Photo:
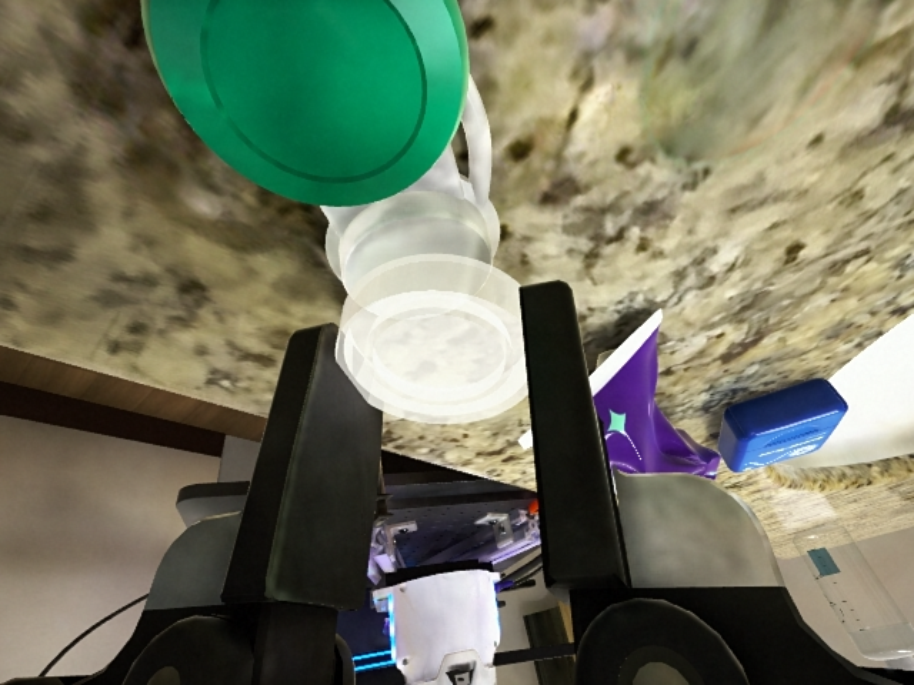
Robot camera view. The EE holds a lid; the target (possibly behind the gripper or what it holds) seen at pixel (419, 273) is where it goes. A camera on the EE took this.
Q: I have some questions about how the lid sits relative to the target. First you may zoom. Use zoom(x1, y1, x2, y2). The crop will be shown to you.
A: zoom(210, 110, 590, 490)
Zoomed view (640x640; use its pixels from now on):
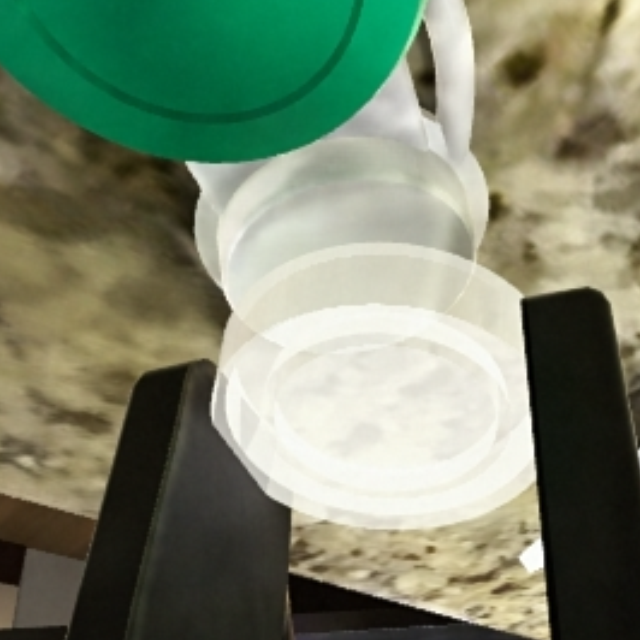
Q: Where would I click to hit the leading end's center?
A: (389, 376)
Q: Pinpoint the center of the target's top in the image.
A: (352, 275)
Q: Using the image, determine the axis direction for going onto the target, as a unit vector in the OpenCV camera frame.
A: [-0.17, -0.78, 0.60]
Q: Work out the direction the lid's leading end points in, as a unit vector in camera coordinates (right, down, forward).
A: [0.02, -0.73, 0.68]
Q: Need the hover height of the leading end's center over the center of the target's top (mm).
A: 12.4 mm
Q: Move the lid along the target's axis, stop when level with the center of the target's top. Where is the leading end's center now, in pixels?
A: (372, 287)
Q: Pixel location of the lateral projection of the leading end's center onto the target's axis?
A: (368, 365)
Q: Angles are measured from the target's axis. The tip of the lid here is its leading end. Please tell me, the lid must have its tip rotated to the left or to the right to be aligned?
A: To the left.
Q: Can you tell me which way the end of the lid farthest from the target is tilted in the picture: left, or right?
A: Left
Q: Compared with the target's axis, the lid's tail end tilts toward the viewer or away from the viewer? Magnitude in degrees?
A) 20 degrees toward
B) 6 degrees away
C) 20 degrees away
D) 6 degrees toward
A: D
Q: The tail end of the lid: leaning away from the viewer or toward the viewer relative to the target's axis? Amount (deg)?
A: toward, 6 degrees
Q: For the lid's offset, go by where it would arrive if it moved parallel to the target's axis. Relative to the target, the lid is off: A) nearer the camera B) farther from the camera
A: B
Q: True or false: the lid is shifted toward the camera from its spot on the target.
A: False
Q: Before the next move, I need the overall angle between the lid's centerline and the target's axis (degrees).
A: 12 degrees
